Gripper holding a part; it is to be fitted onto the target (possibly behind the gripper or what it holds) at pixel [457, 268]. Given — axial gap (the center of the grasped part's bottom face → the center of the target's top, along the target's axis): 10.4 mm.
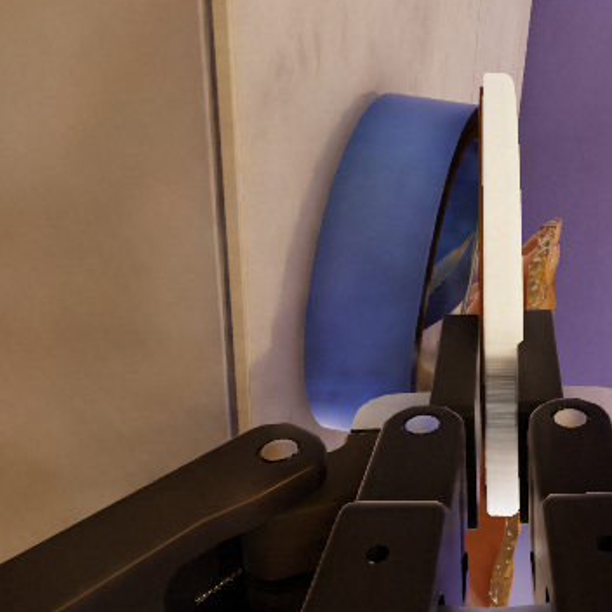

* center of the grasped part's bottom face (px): (482, 285)
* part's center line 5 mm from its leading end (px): (502, 284)
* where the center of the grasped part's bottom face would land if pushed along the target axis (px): (441, 278)
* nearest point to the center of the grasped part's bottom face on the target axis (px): (494, 274)
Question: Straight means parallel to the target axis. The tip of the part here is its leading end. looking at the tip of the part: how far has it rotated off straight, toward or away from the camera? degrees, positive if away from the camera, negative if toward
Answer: -5.5°
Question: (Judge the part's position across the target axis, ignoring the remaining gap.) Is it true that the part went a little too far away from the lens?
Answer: No
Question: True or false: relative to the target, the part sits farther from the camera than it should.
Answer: False
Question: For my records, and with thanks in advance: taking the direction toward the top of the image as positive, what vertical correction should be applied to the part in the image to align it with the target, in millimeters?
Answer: +3 mm
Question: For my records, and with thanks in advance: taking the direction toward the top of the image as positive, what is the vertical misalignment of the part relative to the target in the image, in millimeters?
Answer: -3 mm
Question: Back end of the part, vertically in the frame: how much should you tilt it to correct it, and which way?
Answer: 10.4°, down
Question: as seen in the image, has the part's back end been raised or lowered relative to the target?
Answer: it's been raised.
